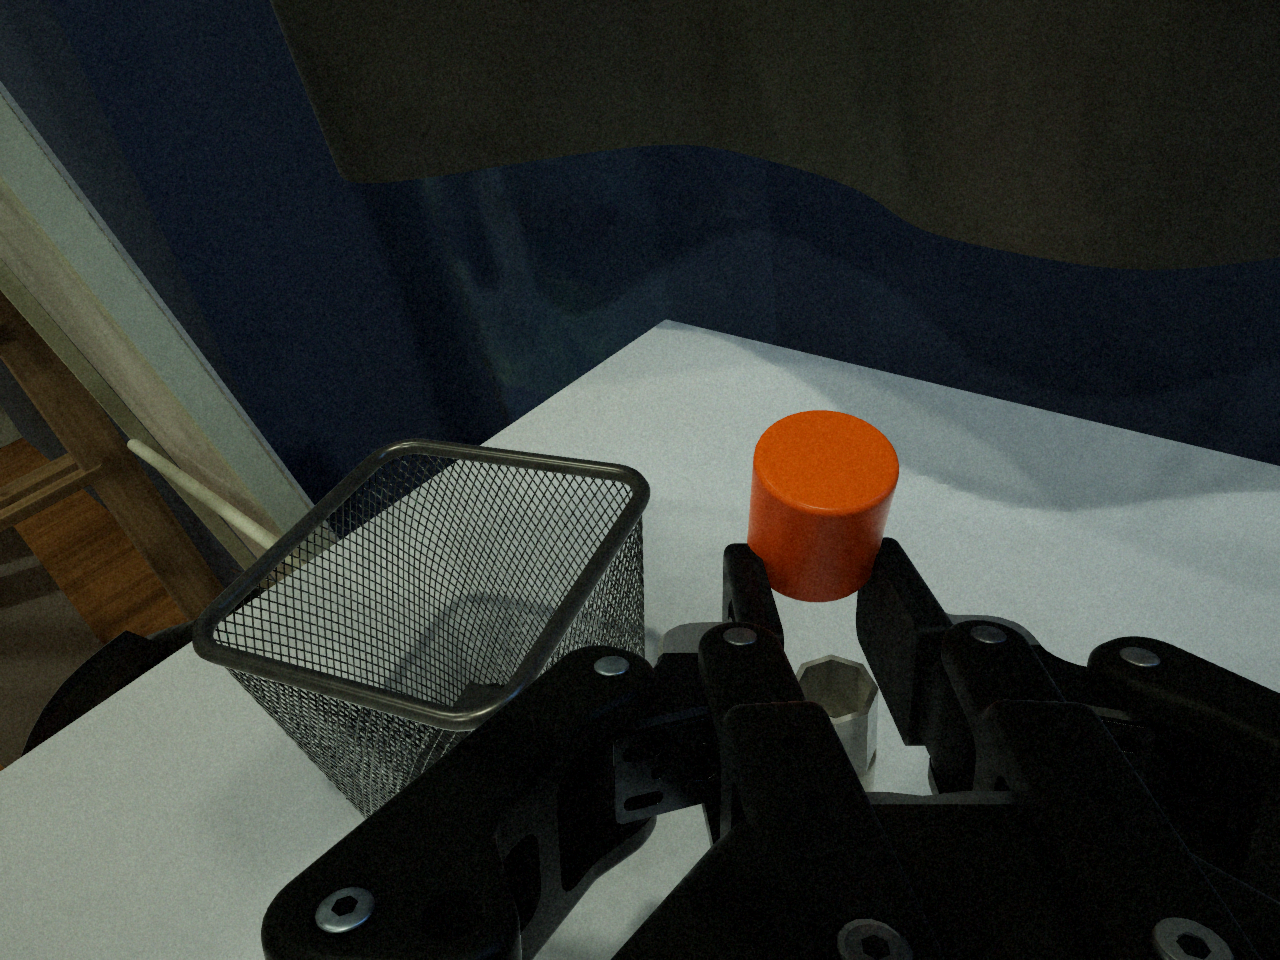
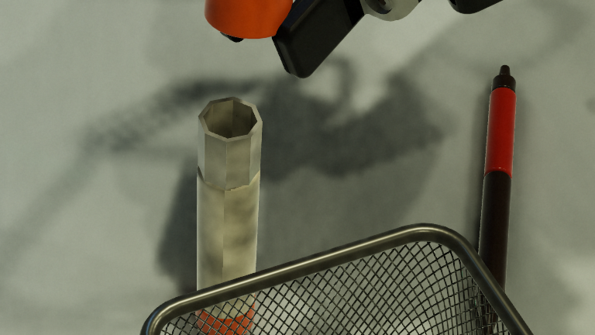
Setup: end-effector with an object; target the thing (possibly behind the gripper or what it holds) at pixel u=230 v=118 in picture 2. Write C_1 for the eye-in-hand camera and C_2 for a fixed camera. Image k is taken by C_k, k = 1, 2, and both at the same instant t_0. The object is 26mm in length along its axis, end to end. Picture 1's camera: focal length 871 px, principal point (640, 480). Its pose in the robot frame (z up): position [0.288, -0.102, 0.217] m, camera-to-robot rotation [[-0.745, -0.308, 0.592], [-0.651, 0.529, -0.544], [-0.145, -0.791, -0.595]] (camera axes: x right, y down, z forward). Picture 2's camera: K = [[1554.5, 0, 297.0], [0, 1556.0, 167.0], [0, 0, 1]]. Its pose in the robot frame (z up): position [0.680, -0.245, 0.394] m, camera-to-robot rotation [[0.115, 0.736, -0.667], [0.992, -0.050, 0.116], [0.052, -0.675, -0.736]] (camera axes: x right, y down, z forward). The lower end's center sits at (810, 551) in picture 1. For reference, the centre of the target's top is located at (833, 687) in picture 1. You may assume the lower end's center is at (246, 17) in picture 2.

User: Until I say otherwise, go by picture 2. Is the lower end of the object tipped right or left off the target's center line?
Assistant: left
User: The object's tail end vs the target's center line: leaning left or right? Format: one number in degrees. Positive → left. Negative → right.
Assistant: -3
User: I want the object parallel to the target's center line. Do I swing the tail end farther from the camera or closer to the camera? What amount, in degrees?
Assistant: closer, 12°
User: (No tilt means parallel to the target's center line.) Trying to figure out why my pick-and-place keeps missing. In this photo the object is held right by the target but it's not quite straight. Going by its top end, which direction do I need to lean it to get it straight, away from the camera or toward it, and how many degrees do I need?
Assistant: Toward the camera, 12°
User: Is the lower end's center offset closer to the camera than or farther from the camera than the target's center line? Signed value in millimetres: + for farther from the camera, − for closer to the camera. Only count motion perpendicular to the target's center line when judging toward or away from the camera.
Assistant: -1.8
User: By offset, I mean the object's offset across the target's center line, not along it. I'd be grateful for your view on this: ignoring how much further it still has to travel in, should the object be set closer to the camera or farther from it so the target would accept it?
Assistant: farther
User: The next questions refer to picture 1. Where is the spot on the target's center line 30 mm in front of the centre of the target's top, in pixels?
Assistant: (831, 590)
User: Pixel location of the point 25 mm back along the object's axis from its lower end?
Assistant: (825, 462)
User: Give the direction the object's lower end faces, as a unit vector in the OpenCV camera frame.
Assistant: [0.05, 0.67, 0.74]
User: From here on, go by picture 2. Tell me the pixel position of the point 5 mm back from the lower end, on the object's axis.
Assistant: (248, 2)
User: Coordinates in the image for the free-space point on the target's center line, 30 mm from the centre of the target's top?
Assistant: (232, 45)
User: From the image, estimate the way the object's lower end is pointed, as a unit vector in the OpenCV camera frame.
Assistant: [-0.11, 0.81, 0.58]
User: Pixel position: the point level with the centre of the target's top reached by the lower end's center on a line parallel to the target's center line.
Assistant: (242, 123)
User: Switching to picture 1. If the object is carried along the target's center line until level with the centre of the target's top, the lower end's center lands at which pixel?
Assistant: (816, 694)
